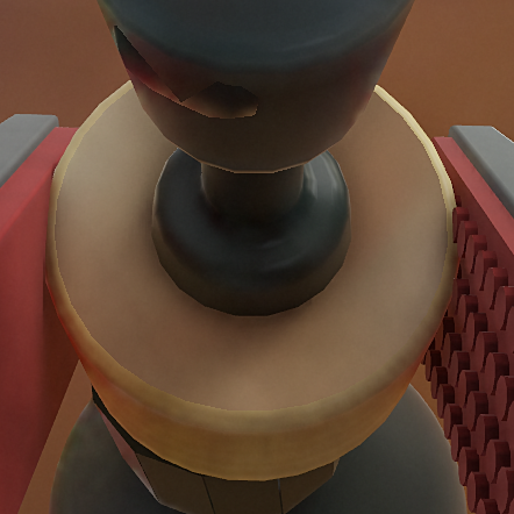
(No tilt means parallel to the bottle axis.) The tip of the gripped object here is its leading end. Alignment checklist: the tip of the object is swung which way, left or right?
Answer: left
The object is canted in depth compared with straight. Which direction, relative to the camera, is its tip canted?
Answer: Away from the camera
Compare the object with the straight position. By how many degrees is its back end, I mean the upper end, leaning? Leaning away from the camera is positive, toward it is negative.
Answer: -8°
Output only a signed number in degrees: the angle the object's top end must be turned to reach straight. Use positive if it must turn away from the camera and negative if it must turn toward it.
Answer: 8
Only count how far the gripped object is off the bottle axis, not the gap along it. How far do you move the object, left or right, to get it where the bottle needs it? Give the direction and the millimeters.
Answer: 4 mm left
